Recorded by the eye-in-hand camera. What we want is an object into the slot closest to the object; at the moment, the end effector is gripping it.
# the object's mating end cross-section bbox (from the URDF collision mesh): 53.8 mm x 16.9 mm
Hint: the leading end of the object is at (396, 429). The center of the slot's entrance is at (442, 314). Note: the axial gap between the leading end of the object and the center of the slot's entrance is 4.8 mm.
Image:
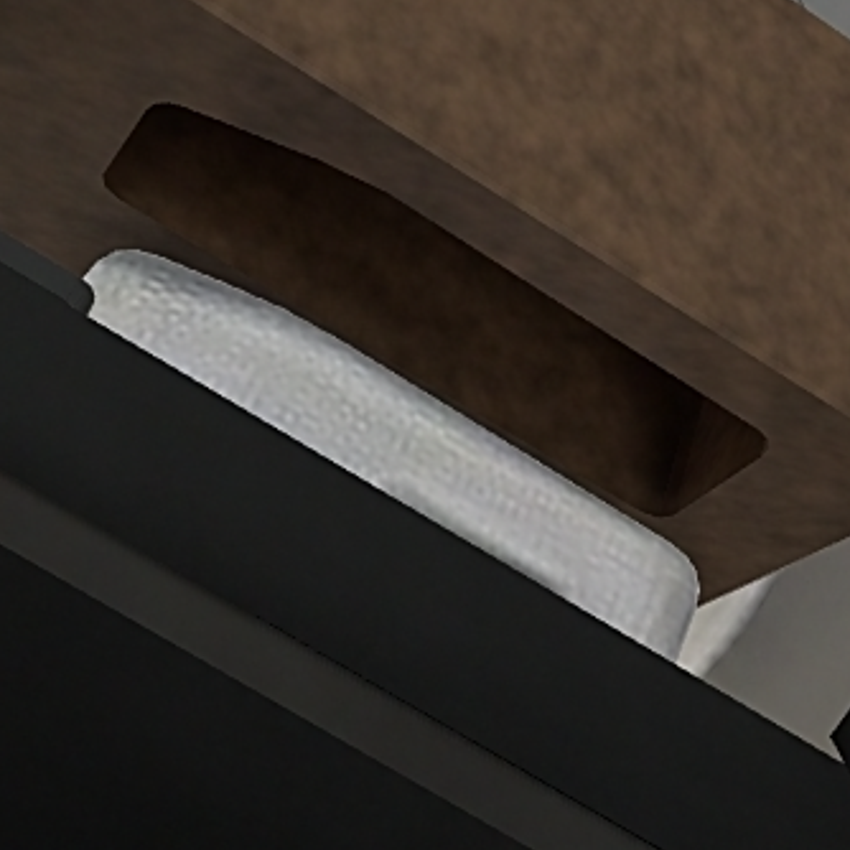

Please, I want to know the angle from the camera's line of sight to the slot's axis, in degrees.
56°
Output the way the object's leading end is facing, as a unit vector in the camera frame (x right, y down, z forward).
[0.37, -0.77, 0.51]
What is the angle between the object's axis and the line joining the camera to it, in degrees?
58°
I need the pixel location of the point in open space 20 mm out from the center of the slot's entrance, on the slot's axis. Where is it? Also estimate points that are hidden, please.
(366, 535)
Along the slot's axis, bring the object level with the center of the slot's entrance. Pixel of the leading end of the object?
(413, 380)
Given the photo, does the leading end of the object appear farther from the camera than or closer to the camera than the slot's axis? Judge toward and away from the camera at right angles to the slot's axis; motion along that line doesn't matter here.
Farther
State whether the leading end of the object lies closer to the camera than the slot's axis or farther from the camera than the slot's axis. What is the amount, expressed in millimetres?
Farther, 10 mm
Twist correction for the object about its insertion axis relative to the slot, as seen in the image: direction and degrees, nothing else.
clockwise 7°
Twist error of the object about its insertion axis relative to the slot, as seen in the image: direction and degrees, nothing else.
counterclockwise 7°
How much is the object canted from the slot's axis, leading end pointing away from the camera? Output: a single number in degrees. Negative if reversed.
0
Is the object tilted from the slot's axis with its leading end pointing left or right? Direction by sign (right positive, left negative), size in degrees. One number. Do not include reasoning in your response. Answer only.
5
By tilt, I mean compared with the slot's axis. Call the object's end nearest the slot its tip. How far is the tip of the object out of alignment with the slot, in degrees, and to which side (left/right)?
5 degrees, right
